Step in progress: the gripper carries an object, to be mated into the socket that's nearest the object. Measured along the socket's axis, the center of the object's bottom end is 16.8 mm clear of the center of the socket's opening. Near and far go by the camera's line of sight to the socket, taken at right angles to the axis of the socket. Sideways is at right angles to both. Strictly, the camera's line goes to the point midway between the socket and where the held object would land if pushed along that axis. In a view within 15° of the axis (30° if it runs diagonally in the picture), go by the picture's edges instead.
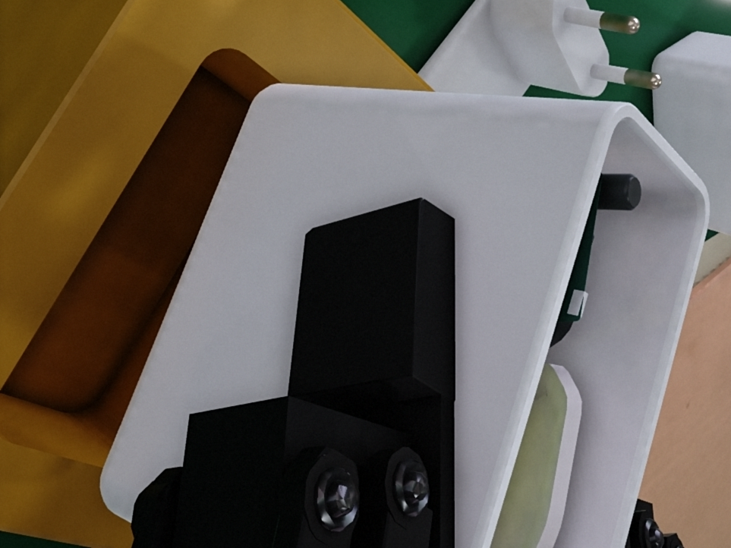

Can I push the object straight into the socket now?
No. Swing the object's back end 8.6 degrees toward the bottom of the picture, pivoting on its leading end. Roll it 3.9 degrees clockwise, as seen from its back end. Then guide it straight in.
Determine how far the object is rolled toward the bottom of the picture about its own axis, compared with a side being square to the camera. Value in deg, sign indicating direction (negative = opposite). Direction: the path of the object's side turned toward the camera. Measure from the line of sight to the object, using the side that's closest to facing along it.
-4.8
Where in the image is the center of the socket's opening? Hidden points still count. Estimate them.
[191, 268]
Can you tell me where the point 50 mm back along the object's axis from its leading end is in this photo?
[557, 389]
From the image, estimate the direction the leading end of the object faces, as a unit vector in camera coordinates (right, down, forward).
[-0.80, -0.10, 0.59]
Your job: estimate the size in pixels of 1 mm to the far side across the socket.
5.4
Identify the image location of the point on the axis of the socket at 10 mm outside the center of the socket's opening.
[229, 288]
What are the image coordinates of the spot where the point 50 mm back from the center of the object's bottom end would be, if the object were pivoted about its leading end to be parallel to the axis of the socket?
[532, 455]
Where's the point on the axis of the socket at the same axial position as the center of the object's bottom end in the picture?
[256, 303]
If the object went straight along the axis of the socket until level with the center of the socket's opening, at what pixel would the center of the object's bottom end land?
[192, 272]
